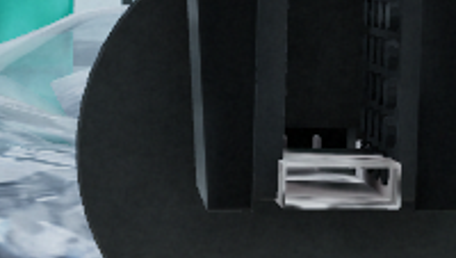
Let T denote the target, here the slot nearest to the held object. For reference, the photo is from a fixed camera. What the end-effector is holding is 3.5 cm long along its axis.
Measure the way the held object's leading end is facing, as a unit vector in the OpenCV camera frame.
[-0.20, -0.03, 0.98]
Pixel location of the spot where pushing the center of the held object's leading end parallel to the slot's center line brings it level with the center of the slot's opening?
(298, 150)
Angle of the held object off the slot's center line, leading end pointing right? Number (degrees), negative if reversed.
-6
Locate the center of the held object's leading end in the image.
(298, 152)
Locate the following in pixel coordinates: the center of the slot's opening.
(302, 150)
